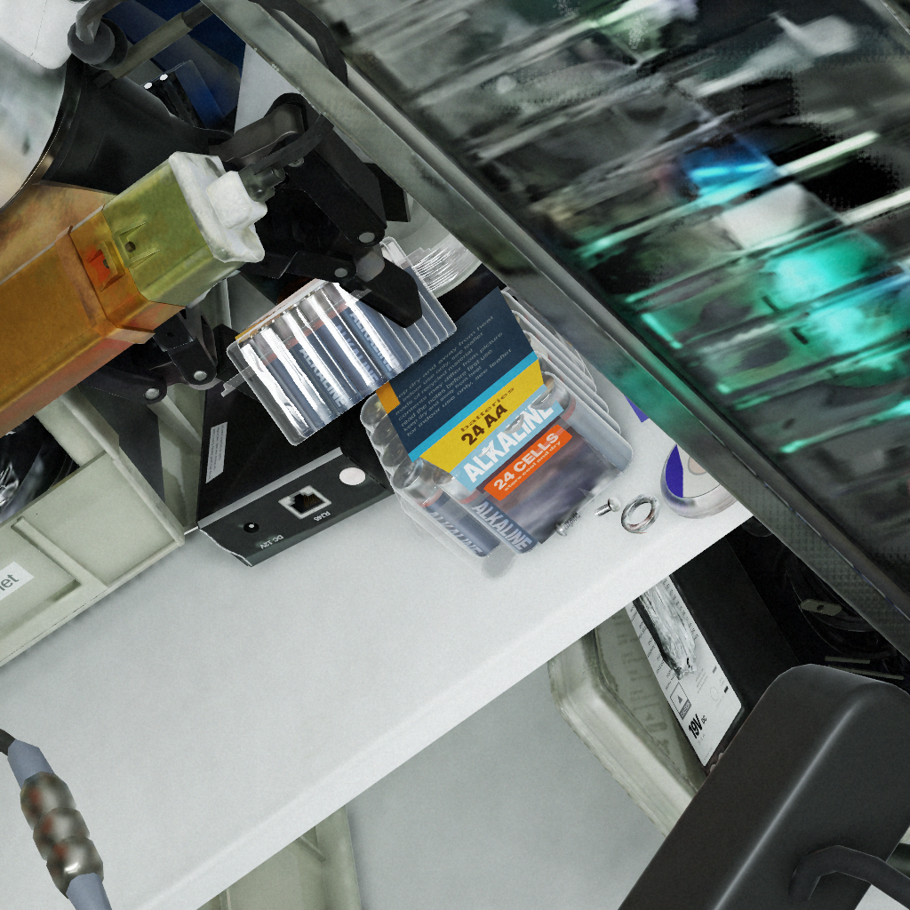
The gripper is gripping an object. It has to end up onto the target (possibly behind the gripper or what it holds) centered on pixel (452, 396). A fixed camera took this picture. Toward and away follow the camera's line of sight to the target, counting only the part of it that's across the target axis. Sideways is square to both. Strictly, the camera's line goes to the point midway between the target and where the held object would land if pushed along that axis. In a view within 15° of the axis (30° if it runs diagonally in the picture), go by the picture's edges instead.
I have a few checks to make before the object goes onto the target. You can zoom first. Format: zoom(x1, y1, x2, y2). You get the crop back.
zoom(110, 150, 650, 690)
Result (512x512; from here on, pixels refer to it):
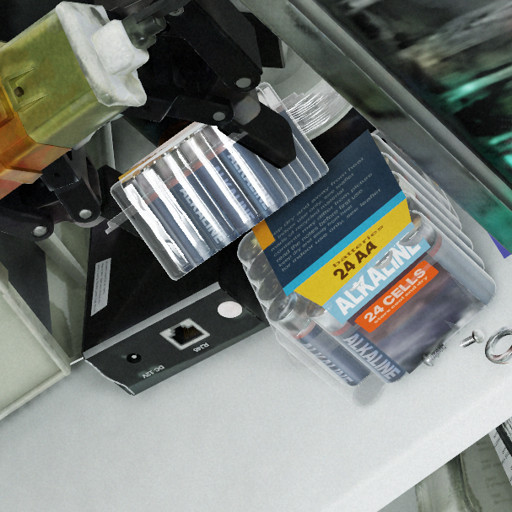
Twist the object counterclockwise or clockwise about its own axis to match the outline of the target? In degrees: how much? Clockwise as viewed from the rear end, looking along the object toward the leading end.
16 degrees counterclockwise
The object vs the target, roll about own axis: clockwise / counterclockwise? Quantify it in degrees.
16 degrees clockwise
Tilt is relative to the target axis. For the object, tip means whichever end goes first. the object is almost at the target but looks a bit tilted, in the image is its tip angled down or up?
its tip is angled down.
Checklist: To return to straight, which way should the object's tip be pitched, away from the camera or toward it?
The tip should be pitched 34° away from the camera.
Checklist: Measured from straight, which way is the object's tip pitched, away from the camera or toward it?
The tip is pitched 34° toward the camera.
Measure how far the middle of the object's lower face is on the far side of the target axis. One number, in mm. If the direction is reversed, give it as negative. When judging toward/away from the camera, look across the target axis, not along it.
5
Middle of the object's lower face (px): [253, 225]
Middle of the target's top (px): [324, 234]
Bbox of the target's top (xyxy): [231, 125, 422, 346]
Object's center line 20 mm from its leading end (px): [222, 182]
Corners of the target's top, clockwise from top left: [231, 244], [367, 125], [422, 222], [280, 346]
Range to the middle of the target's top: 124.0 cm
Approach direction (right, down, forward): [0.61, 0.53, 0.58]
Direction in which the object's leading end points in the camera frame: [0.58, 0.82, 0.04]
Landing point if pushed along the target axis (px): [291, 259]
